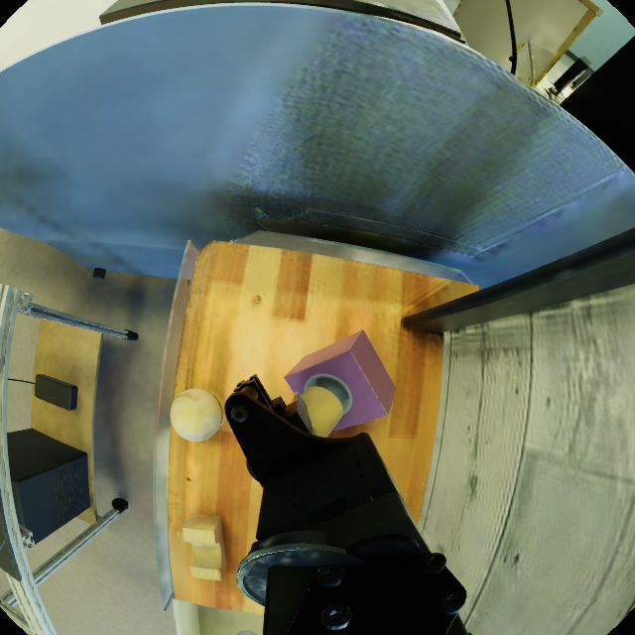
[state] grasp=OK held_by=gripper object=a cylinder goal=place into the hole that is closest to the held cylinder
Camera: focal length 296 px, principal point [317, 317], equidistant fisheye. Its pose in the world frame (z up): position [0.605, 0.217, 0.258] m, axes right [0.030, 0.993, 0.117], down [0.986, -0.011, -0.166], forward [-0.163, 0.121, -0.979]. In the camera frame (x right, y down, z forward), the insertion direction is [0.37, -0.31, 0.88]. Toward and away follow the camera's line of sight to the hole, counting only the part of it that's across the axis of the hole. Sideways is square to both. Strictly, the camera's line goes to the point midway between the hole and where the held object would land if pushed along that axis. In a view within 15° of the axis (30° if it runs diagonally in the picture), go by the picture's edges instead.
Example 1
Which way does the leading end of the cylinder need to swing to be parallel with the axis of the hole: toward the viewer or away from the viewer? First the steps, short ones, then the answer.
If it were straight, the cylinder would be seen about 41° from end-on
It's seen about 50° from end-on
Its rear end leans 50 - 41 = 9° away from the viewer, so its leading end points toward the viewer
=> Away

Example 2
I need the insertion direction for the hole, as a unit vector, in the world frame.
[-0.44, 0.47, -0.76]

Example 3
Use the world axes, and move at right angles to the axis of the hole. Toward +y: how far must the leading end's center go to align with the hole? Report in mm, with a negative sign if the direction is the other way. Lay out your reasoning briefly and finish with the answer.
Move to the right ≈ -0.4 mm, along [0.56, 0.81, 0.18]
Move away from the viewer ≈ -2.3 mm, along [0.70, -0.35, -0.62]
y: -0.4 × 0.81 + -2.3 × -0.35 = 0.5 mm
=> 0.5

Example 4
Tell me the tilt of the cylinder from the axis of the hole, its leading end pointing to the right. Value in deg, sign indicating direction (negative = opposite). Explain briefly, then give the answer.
Leading end at [322, 404]
10 mm back along its center line: [315, 414]
If it were straight, that would be at [316, 413]
The difference has a component of 1.3 px to the left
At about 1.63 px/mm, that's 1.3 / 1.63 = 0.8 mm
Its rear end leans asin(0.8 / 10) = 5° that way, so its leading end points to the right
=> 5

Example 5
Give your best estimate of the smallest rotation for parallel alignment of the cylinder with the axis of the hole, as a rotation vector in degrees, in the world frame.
[-8, -5, 1]

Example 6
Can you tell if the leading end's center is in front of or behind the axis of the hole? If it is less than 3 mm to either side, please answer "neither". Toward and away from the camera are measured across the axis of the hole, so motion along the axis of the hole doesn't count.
neither

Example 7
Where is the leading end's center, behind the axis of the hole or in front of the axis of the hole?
Behind

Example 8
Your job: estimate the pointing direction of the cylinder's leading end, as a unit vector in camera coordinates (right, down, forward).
[0.49, -0.38, 0.78]

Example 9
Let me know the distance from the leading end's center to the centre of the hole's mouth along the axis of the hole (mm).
7.1 mm

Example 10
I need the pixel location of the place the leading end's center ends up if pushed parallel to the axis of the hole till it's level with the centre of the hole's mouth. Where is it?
[326, 398]

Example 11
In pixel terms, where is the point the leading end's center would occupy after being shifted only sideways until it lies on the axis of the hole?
[323, 402]
